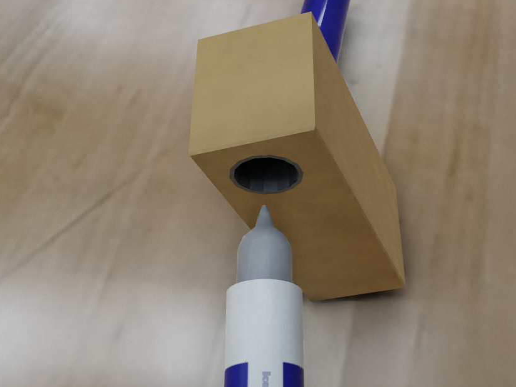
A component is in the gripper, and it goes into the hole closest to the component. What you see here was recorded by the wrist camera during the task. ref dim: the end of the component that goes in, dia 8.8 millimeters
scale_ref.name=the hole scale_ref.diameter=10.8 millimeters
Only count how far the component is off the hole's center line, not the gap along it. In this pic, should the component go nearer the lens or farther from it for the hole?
Nearer
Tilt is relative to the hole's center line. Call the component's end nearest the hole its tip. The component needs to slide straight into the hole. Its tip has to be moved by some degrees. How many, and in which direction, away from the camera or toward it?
4 degrees, away from the camera.
